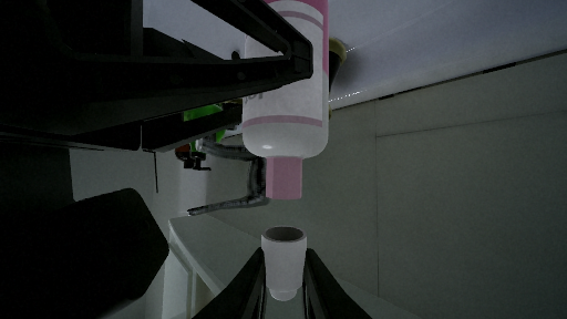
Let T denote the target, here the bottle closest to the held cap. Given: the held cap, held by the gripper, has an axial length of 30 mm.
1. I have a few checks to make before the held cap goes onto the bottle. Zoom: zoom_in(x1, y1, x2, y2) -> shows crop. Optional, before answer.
zoom_in(220, 149, 390, 319)
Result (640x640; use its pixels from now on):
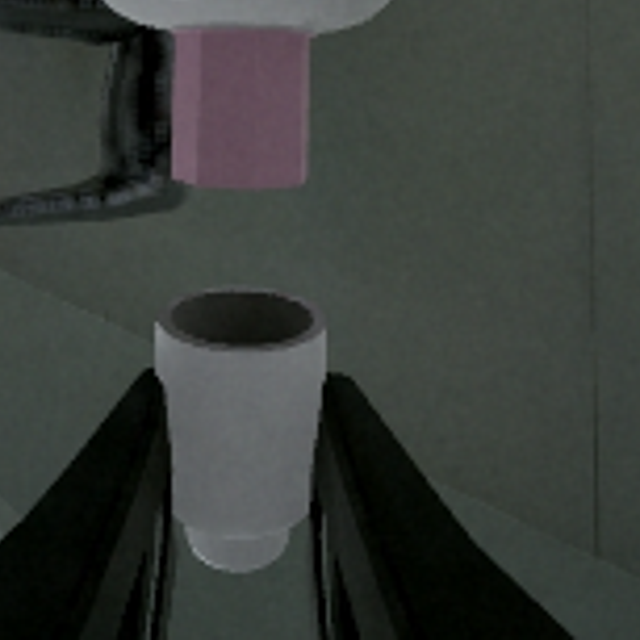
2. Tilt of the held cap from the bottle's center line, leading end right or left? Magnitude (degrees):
0°
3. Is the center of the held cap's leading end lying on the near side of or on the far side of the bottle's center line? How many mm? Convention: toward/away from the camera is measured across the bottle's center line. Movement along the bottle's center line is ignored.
Hard to tell from this view: somewhere between 4.0 mm to the near side and 12.0 mm to the far side. A closer look or another angle would help.
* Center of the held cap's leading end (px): (241, 315)
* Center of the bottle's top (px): (240, 178)
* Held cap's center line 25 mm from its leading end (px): (238, 500)
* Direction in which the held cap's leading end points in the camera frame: [0.02, -1.00, 0.05]
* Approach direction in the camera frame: [0.02, -1.00, 0.07]
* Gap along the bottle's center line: 19.6 mm
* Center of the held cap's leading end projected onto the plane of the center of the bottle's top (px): (244, 173)
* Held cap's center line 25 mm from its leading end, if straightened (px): (238, 502)
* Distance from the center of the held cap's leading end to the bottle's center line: 4.6 mm
